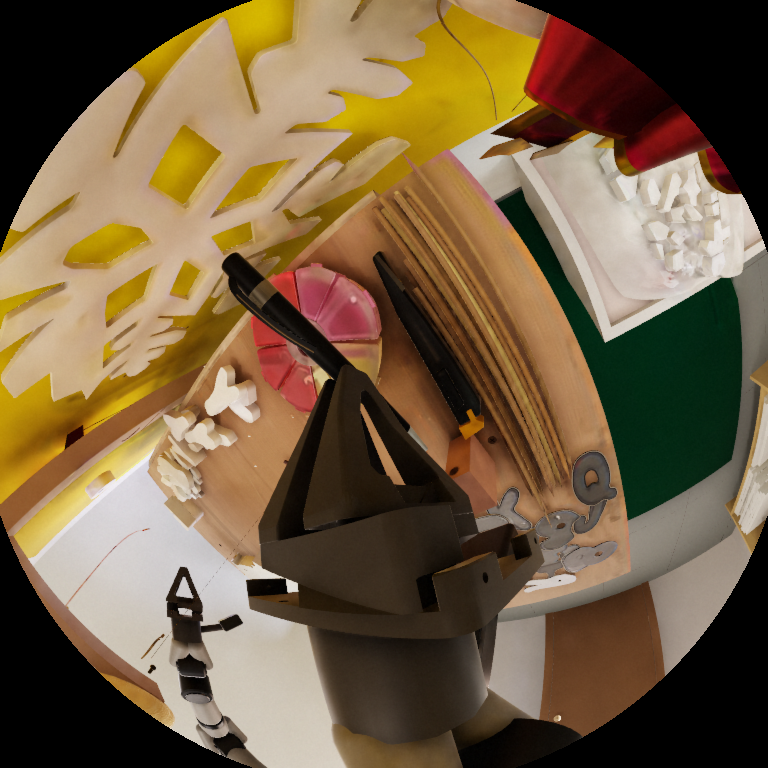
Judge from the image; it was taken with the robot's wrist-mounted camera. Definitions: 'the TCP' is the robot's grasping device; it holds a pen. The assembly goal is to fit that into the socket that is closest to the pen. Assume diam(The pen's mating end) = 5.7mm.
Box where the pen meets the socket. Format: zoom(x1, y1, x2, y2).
zoom(380, 410, 480, 510)
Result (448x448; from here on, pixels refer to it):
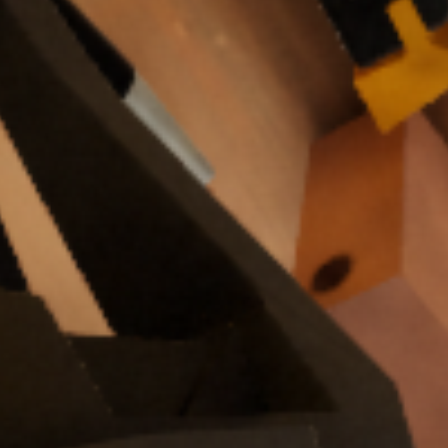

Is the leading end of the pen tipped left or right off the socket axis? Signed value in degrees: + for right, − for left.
5

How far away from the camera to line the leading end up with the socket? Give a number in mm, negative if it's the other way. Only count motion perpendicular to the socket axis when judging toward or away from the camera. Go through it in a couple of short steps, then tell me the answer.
Leading end at [209, 181], socket at [331, 274]
Gap along the axis ≈ 24.5 mm
Pushed straight in, it lands at [314, 301]
Its miss has a component of 9.8 px closer to the camera
Scale that way ≈ 3.7 px/mm
Offset = 9.8 / 3.7 = 2.6 mm
Answer: 2.6
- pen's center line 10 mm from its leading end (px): [162, 137]
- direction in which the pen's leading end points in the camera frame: [0.67, 0.66, 0.33]
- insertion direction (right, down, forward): [0.64, 0.76, 0.15]
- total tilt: 12°
